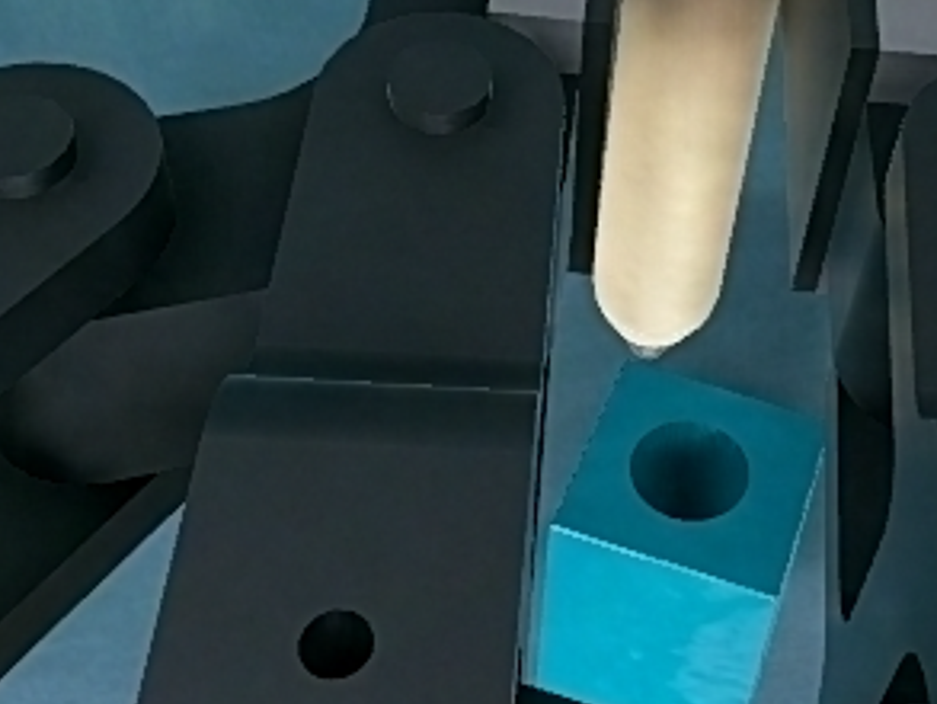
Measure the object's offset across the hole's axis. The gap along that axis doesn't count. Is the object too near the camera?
Yes
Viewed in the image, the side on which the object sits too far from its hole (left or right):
Left
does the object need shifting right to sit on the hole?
yes
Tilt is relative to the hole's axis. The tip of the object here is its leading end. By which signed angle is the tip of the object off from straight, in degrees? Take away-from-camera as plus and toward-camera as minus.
+9°
